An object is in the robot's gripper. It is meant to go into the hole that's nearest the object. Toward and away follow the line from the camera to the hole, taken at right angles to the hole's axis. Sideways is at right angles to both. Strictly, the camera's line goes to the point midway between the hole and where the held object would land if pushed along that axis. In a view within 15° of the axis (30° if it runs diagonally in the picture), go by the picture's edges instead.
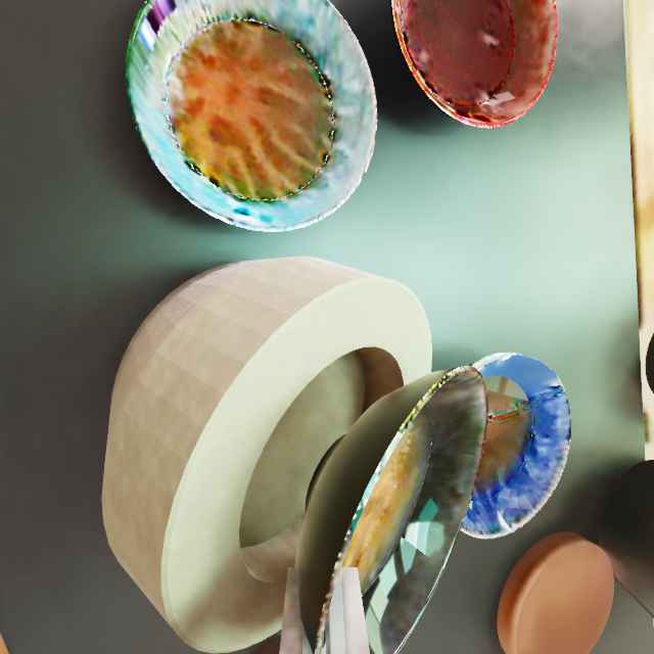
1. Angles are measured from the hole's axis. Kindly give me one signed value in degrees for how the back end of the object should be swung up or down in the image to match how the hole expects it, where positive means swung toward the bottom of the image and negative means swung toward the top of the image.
+3°
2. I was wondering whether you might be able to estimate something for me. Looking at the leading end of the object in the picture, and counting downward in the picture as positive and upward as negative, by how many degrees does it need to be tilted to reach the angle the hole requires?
-3°
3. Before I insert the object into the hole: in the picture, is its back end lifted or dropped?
Lifted
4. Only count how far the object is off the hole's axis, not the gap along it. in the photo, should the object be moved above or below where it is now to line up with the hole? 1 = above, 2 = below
1
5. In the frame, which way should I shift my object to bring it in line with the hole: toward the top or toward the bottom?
top
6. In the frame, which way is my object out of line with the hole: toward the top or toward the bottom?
bottom
